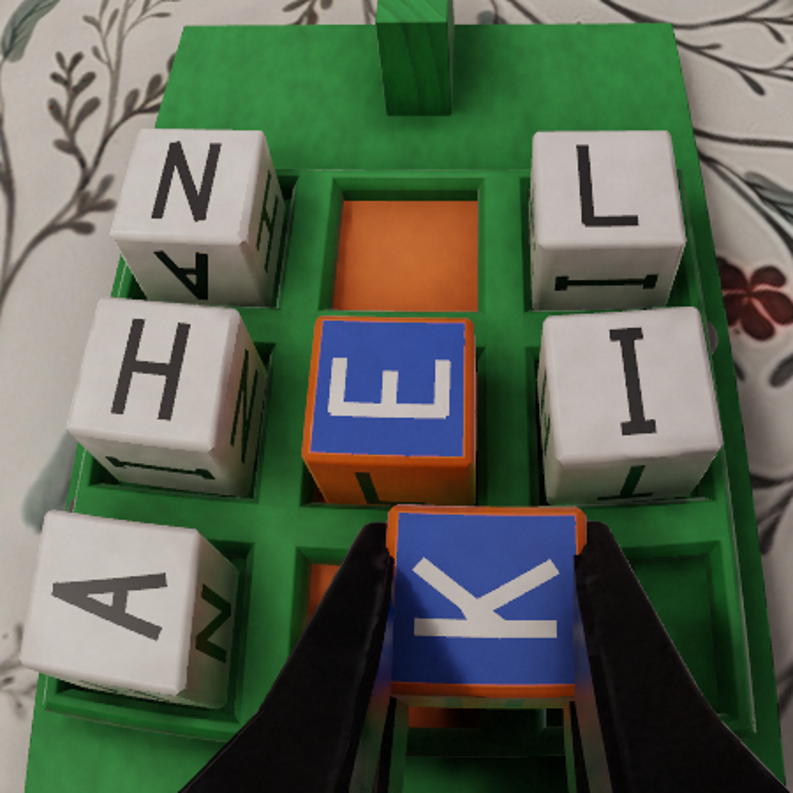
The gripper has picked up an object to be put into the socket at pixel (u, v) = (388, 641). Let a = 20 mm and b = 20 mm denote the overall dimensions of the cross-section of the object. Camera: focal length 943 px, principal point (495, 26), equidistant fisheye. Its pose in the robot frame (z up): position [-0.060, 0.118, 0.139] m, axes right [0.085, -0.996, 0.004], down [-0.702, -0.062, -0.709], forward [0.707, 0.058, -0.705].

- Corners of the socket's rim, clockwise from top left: (298, 548), (485, 553), (486, 734), (287, 726)
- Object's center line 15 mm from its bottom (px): (485, 606)
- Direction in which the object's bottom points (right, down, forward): [-0.01, 0.71, 0.70]
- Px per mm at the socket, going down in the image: 7.7
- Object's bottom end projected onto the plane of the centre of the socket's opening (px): (485, 634)
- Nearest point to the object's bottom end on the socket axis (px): (383, 635)
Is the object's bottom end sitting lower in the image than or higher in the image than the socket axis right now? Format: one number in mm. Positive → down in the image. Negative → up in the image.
-1.3
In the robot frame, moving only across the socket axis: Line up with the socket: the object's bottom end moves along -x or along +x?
-x
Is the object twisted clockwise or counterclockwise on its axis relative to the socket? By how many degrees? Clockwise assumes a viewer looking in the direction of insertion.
1° clockwise
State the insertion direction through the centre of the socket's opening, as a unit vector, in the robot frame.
[0.00, 0.00, -1.00]
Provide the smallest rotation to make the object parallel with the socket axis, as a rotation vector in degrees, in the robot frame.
[-1, 0, 0]
